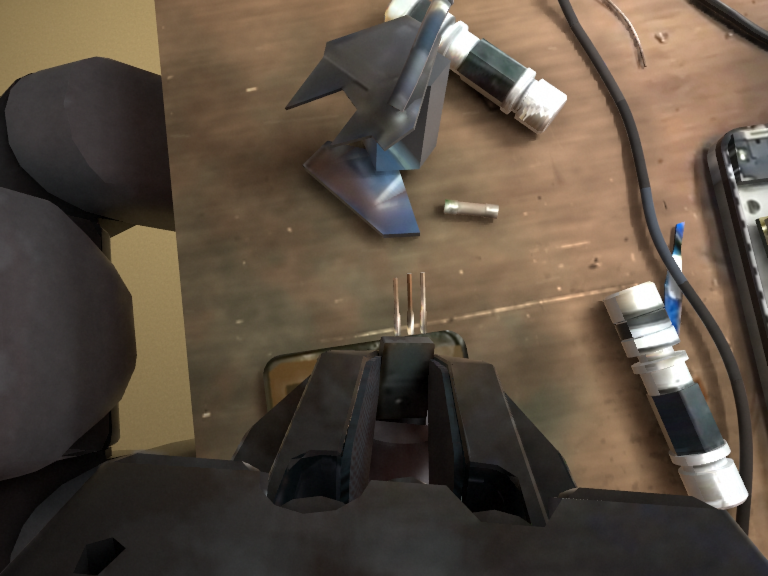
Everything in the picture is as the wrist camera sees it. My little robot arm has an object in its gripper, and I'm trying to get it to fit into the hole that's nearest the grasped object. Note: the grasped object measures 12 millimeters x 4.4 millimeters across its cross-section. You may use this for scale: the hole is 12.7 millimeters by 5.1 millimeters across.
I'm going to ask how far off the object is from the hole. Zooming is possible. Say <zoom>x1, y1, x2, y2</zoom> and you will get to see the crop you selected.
<zoom>290, 210, 510, 430</zoom>
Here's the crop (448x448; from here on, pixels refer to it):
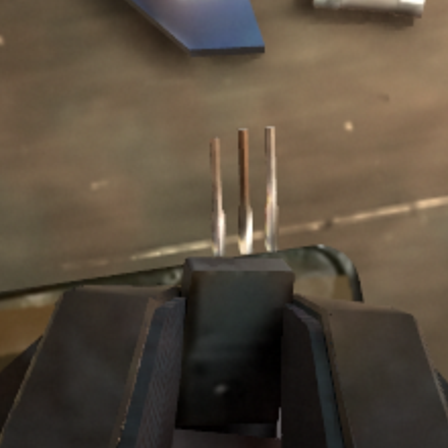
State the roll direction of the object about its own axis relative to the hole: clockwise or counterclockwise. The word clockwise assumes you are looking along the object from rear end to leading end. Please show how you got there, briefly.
Across its leading end, its midline runs from (167, 416) to (273, 414)
Matched to the hole, that would run from (167, 410) to (275, 420)
So it's rolled about 15° counterclockwise
=> counterclockwise
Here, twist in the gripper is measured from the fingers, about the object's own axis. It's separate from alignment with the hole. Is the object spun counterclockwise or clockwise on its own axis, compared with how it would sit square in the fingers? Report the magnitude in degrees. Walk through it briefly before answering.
Across its leading end, its midline runs from (167, 416) to (273, 414)
Square in the fingers, that would run from (167, 410) to (275, 420)
So it's rolled about 13° counterclockwise
=> 13° counterclockwise
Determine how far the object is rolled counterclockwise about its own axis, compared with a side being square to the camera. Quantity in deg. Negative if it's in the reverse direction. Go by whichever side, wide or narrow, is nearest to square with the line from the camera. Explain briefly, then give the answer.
Across its leading end, its midline runs from (167, 416) to (273, 414)
Square to the camera, that would run from (167, 410) to (275, 420)
So it's rolled about 14° counterclockwise
=> 14
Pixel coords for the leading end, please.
(221, 415)
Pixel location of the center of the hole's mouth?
(218, 421)
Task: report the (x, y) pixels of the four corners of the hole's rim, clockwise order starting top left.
(162, 406), (276, 416), (277, 438), (157, 427)
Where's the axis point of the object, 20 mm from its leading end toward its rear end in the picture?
(235, 237)
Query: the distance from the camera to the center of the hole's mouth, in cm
11.2 cm
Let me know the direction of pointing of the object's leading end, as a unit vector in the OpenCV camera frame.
[-0.07, 0.98, 0.20]
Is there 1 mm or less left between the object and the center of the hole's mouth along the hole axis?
yes
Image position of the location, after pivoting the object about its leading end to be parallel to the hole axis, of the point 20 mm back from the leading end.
(233, 237)
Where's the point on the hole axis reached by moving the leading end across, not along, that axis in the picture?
(218, 415)
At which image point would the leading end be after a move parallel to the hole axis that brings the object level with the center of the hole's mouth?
(220, 421)
